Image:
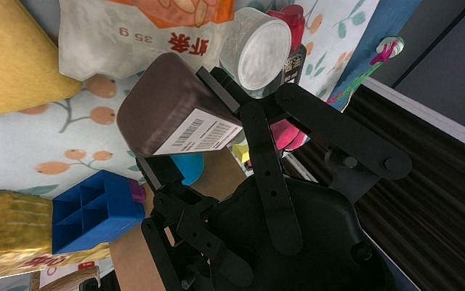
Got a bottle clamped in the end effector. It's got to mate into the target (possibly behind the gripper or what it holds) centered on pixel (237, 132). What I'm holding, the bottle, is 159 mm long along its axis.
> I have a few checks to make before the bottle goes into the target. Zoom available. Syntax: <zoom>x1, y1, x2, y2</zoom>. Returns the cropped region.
<zoom>140, 80, 270, 210</zoom>
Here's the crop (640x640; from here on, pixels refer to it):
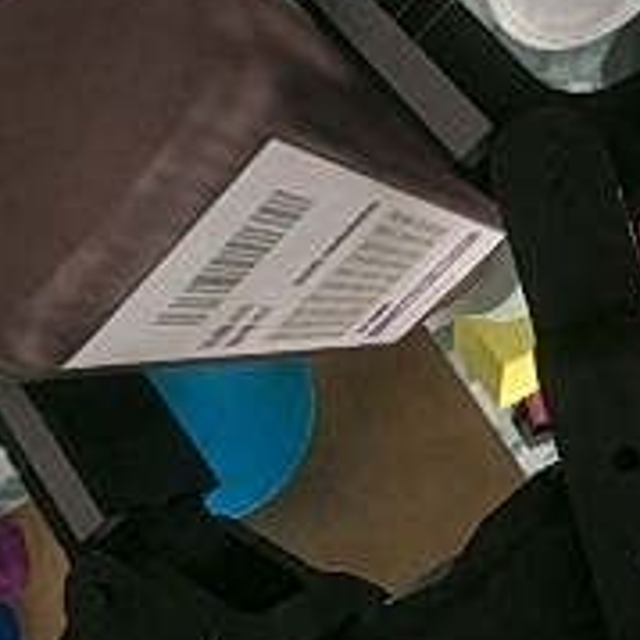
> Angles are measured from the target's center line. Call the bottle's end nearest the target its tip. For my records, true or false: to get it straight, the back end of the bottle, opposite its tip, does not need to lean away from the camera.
False
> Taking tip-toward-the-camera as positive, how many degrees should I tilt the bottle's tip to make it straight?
19 degrees
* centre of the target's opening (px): [477, 256]
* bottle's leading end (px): [455, 246]
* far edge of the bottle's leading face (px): [410, 232]
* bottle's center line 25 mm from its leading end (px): [428, 237]
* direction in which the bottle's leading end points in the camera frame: [0.31, 0.01, 0.95]
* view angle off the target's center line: 36 degrees
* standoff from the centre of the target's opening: 8.7 mm
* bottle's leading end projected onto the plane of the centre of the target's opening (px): [471, 251]
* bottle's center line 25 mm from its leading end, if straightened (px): [405, 230]
